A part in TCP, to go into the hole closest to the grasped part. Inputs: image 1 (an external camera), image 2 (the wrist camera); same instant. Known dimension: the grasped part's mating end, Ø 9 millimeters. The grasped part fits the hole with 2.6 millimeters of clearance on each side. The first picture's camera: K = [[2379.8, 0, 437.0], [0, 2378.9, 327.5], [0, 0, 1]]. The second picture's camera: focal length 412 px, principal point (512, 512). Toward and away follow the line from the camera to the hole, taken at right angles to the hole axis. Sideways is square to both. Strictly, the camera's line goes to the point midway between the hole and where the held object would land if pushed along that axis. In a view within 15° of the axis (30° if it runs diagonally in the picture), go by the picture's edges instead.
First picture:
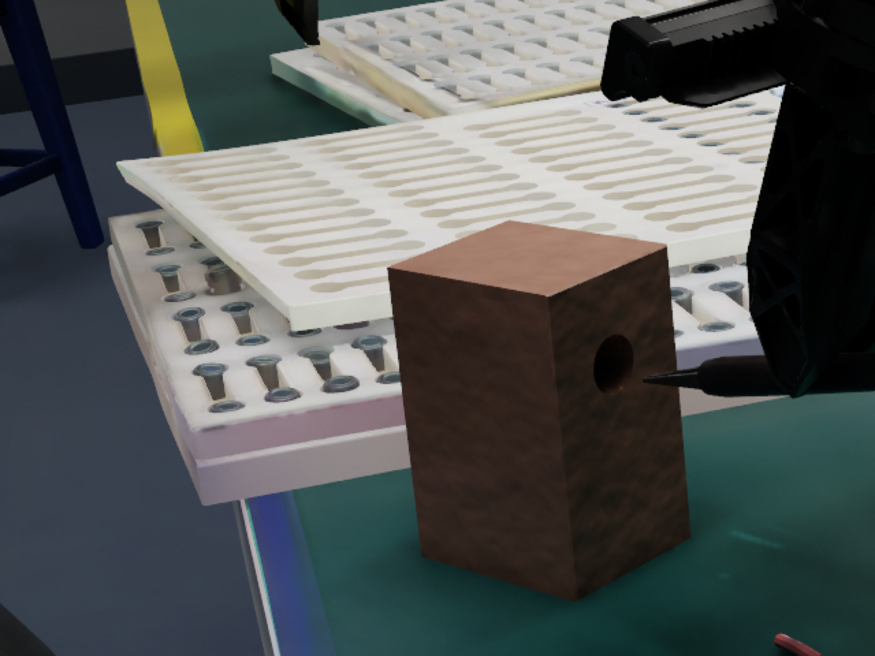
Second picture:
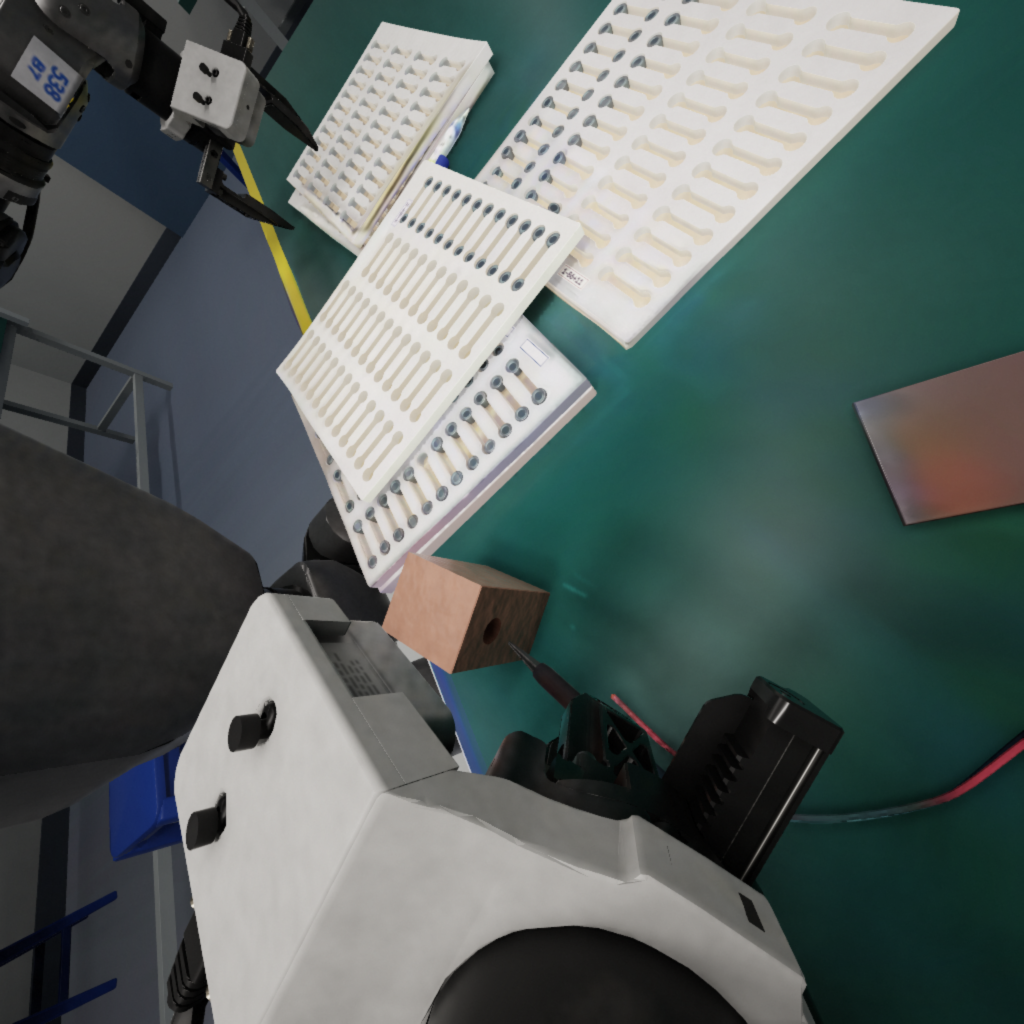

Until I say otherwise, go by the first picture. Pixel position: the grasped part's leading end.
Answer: (644, 379)

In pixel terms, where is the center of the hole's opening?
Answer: (613, 364)

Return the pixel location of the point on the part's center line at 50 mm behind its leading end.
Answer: (795, 374)

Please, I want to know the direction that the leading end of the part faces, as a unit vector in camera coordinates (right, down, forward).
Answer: [-0.56, 0.04, 0.83]

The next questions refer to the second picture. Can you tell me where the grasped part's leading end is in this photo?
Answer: (508, 642)

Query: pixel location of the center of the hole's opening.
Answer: (492, 631)

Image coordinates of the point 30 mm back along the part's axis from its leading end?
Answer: (549, 679)

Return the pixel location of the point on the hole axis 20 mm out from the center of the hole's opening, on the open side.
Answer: (524, 648)

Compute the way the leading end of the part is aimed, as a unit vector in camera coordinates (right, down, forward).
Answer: [-0.61, -0.33, 0.72]

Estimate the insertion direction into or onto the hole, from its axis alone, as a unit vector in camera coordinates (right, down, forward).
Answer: [-0.80, -0.26, 0.54]

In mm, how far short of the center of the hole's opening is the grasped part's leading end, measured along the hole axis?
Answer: 10.2 mm

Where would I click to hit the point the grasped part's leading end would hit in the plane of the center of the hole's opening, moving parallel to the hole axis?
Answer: (492, 633)

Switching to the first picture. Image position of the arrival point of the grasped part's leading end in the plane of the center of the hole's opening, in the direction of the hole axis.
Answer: (610, 372)

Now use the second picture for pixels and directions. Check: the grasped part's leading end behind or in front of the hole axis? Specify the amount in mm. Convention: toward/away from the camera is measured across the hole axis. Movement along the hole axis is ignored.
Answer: Behind, 1.9 mm

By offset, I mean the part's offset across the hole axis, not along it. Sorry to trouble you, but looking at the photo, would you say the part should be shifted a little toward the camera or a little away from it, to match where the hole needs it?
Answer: toward

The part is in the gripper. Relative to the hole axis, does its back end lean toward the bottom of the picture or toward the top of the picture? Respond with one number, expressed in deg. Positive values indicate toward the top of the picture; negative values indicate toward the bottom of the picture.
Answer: -11

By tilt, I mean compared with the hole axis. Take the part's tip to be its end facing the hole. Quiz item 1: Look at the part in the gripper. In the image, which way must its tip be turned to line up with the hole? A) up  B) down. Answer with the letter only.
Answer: B

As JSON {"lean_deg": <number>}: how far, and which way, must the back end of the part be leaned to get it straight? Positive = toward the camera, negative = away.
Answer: {"lean_deg": -11}

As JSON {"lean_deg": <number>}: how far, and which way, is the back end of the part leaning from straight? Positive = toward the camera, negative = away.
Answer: {"lean_deg": 11}

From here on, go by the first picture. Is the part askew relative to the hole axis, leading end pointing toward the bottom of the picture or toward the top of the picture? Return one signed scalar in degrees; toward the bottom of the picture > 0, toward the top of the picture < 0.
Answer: 9

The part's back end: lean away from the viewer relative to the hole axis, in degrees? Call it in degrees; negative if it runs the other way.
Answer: -13

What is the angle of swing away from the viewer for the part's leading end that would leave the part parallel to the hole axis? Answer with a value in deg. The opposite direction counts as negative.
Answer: -13
